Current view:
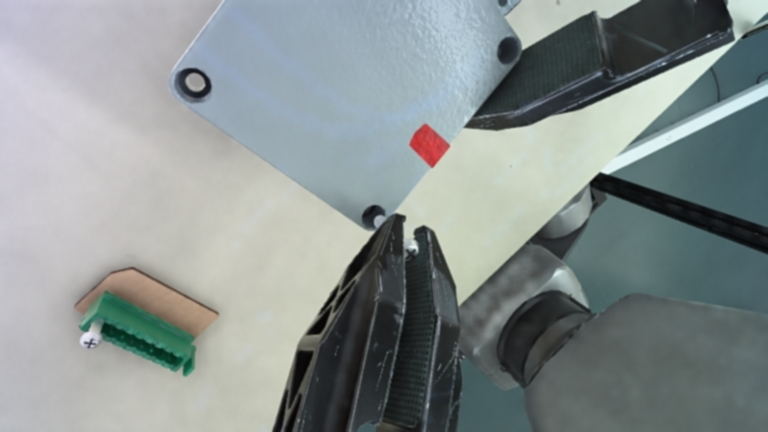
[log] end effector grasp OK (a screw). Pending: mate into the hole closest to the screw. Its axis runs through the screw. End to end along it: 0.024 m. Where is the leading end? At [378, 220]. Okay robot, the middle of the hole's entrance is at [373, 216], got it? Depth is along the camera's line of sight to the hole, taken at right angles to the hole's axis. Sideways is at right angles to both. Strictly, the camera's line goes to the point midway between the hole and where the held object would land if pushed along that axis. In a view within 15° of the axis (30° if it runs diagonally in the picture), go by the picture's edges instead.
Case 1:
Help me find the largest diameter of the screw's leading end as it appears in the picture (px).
13 px
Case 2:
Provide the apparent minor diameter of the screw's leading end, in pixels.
11 px
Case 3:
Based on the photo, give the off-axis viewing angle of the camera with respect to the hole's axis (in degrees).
31 deg
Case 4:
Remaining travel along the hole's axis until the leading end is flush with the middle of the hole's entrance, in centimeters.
0.10 cm
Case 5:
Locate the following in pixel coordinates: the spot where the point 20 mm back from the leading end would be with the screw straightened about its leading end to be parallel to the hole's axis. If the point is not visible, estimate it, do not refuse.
[405, 247]
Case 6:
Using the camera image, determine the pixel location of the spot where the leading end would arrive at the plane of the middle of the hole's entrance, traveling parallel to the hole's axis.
[377, 218]
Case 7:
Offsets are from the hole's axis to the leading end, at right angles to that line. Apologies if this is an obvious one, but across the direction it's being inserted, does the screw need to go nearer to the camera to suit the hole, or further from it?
nearer
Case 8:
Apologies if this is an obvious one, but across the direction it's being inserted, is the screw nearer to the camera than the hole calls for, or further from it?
further
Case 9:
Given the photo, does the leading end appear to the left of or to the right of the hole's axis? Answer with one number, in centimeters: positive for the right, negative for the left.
+0.05
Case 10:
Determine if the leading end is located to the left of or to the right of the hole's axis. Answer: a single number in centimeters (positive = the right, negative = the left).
+0.05
